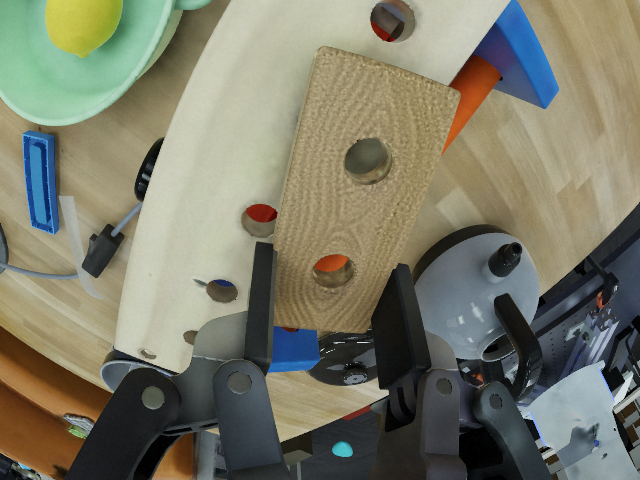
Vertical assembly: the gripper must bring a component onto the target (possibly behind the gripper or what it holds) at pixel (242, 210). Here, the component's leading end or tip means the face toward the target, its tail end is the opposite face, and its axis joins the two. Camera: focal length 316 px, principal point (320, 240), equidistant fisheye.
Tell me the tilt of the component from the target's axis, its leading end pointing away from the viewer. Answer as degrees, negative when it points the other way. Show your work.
If it were straight, the component would be seen about 31° from end-on
It's seen about 27° from end-on
Its tail end leans 31 - 27 = 4° toward the viewer, so its leading end points away from the viewer
Final answer: 4
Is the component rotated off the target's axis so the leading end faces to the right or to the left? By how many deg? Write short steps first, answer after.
Leading end at (344, 207)
10 mm back along its center line: (350, 221)
If it were straight, that would be at (349, 224)
The difference has a component of 0.9 px to the right
At about 3.42 px/mm, that's 0.9 / 3.42 = 0.3 mm
Its tail end leans asin(0.3 / 10) = 2° that way, so its leading end points to the left
Final answer: 2 deg left
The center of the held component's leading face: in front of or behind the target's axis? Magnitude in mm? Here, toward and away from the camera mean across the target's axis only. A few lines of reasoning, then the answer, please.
Leading end at (344, 207), target at (242, 210)
Gap along the axis ≈ 11.0 mm
Pushed straight on, it lands at (339, 191)
Its miss has a component of 18.8 px toward the viewer
Scale that way ≈ 2.55 px/mm
Offset = 18.8 / 2.55 = 7.4 mm
Final answer: 7.4 mm in front
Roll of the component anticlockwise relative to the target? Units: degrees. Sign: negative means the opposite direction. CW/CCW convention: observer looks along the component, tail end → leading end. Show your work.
Across its leading end, its midline runs from (280, 195) to (401, 218)
Matched to the target, that would run from (288, 177) to (392, 233)
So it's rolled about 18° anticlockwise
Final answer: 18
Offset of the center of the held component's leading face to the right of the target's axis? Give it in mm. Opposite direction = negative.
33.9
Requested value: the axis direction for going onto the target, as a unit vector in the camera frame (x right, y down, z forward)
[-0.08, -0.58, 0.81]
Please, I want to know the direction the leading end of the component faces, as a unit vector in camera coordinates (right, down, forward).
[-0.11, -0.51, 0.85]
